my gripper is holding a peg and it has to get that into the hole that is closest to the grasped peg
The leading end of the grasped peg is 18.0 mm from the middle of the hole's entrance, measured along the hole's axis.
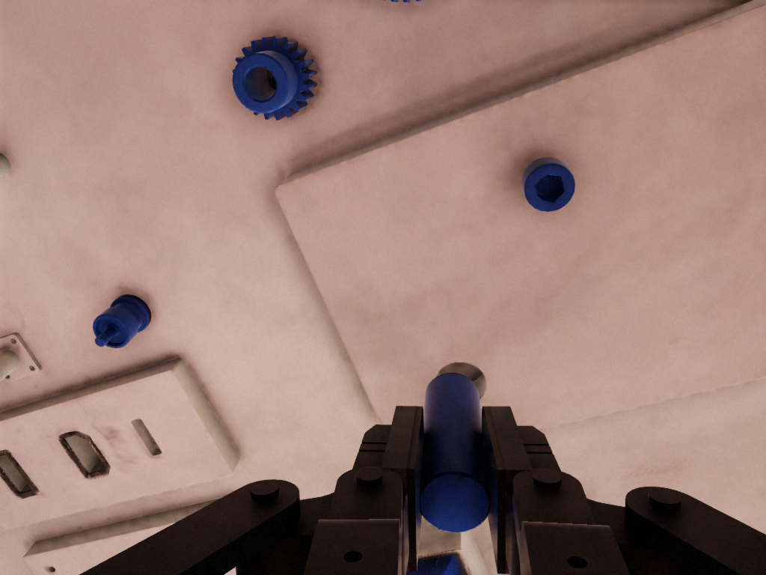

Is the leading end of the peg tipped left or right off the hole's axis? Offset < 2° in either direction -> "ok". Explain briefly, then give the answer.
Leading end at [452, 396]
30 mm back along its center line: [453, 453]
If it were straight, that would be at [450, 465]
The difference has a component of 2.4 px right
At about 4.02 px/mm, that's 2.4 / 4.02 = 0.6 mm
Its rear end leans asin(0.6 / 30) = 1° that way, so its leading end points left
Answer: ok
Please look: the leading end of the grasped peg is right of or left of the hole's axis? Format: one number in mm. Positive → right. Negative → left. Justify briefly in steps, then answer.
Leading end at [452, 396], hole at [460, 384]
Gap along the axis ≈ 18.0 mm
Pushed straight in, it lands at [452, 364]
Its miss has a component of 7.8 px left
Scale that way ≈ 3.09 px/mm
Offset = 7.8 / 3.09 = 2.5 mm
Answer: -2.5
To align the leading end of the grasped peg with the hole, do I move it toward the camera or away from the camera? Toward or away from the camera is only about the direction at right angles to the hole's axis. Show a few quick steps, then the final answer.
Leading end at [452, 396], hole at [460, 384]
Gap along the axis ≈ 18.0 mm
Pushed straight in, it lands at [452, 364]
Its miss has a component of 20.3 px toward the camera
Scale that way ≈ 2.62 px/mm
Offset = 20.3 / 2.62 = 7.7 mm
Answer: away
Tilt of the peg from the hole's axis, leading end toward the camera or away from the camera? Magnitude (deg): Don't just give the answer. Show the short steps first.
Leading end at [452, 396]
30 mm back along its center line: [453, 453]
If it were straight, that would be at [450, 465]
The difference has a component of 10.9 px toward the camera
At about 3.17 px/mm, that's 10.9 / 3.17 = 3.4 mm
Its rear end leans asin(3.4 / 30) = 7° that way, so its leading end points away from the camera
Answer: away, 7°
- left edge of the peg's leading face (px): [425, 395]
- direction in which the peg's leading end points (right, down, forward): [0.10, -0.31, 0.95]
